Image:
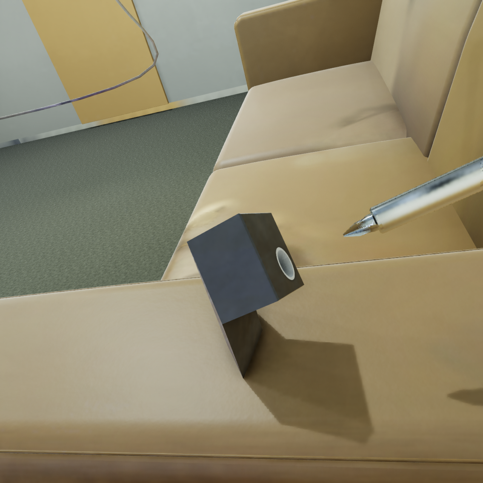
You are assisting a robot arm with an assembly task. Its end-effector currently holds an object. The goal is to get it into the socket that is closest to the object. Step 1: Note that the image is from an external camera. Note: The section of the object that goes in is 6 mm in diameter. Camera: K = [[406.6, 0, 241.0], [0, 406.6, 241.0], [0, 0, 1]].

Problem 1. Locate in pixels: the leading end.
(343, 235)
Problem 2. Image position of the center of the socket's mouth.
(285, 263)
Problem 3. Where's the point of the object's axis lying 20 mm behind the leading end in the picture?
(402, 209)
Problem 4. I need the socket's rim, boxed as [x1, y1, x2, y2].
[277, 249, 293, 277]
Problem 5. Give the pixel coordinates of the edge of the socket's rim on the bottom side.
(291, 277)
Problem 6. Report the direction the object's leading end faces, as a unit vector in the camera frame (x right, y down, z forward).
[-0.85, 0.41, 0.33]
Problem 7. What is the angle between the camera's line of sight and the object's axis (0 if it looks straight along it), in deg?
84
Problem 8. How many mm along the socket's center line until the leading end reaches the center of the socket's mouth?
24.4 mm
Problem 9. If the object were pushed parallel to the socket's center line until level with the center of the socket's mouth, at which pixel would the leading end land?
(281, 264)
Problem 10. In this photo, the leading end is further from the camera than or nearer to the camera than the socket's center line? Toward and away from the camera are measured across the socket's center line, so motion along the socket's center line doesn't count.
nearer
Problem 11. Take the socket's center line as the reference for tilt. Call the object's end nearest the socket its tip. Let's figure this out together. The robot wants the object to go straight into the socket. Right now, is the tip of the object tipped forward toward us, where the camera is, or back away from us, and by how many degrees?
Forward toward us, 5 degrees.
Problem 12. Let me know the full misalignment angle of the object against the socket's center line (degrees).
5
